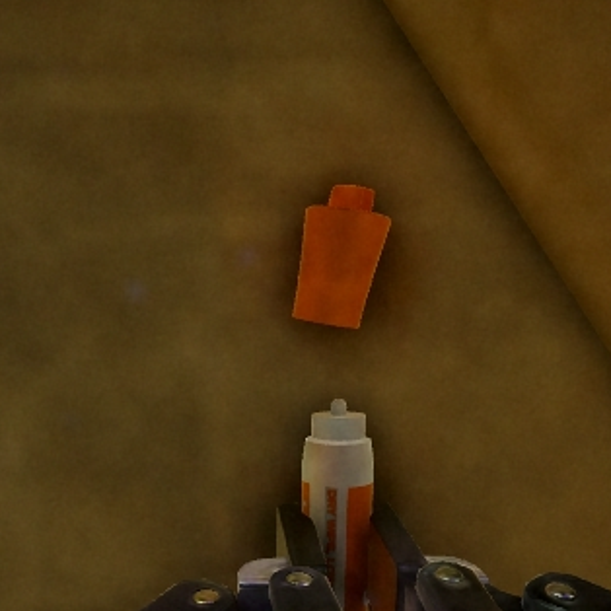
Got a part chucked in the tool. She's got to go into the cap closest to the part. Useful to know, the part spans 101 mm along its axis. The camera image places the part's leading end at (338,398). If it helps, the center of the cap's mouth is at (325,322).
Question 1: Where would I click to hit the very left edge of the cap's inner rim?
(295,316)
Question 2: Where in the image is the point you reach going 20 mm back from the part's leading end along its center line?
(336,479)
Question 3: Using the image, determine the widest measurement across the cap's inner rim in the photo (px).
60
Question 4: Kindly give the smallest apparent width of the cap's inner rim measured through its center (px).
4
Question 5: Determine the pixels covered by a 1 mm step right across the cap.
4.4
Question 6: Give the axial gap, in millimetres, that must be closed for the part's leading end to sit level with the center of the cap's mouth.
17.2 mm
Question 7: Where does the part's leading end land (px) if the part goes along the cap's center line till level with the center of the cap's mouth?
(355,326)
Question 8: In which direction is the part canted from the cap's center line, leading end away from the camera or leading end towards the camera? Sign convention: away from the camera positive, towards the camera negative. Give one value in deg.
3
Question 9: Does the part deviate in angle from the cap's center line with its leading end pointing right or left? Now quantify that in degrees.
11° left
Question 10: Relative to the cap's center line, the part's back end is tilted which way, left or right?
right
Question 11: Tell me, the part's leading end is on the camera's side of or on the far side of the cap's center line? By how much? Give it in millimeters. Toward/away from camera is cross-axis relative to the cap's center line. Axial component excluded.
Unclear from this view: somewhere between 18.0 mm to the camera's side and 10.0 mm to the far side. I'd look again from closer, or from another side.
